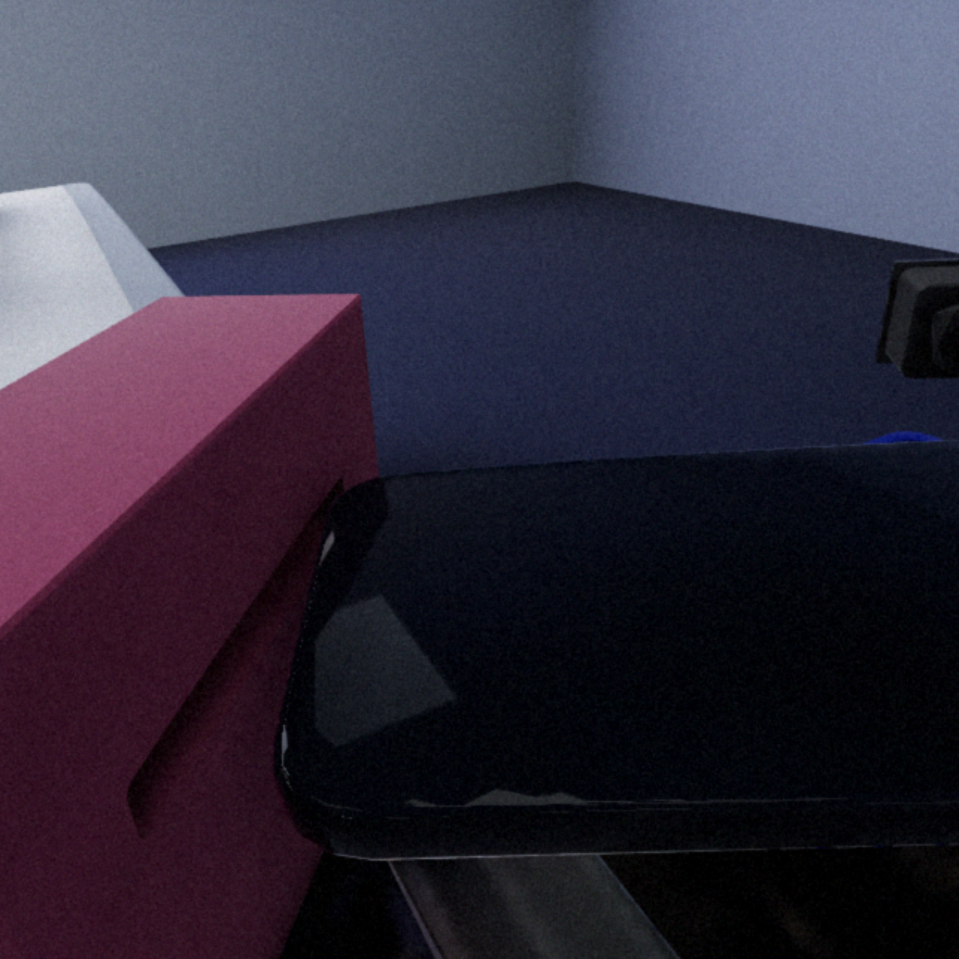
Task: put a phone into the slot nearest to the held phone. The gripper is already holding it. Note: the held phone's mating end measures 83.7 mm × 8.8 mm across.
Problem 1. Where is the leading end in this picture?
x=306, y=622

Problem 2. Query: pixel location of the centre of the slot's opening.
x=265, y=617

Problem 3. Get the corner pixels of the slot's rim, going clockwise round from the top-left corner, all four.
x=342, y=473, x=347, y=518, x=142, y=846, x=122, y=786

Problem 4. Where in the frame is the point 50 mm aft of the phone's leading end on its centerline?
x=633, y=607

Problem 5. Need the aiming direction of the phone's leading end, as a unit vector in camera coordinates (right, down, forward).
[-0.99, 0.06, 0.10]

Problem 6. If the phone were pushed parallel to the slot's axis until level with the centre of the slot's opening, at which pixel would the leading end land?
x=251, y=617

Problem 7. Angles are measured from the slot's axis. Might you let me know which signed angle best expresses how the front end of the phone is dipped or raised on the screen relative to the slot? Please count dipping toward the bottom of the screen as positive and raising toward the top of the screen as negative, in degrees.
+8°

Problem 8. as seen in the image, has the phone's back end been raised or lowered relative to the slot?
it's been raised.

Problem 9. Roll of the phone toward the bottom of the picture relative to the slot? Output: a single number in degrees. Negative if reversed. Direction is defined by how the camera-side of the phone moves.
1

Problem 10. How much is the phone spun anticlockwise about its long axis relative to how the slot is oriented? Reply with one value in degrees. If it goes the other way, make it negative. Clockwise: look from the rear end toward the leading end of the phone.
1

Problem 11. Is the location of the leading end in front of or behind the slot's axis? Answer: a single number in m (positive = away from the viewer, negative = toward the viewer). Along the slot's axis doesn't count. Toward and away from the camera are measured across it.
-0.0055

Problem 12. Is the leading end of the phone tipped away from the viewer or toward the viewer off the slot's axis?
Toward

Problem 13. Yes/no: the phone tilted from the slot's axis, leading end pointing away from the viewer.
No
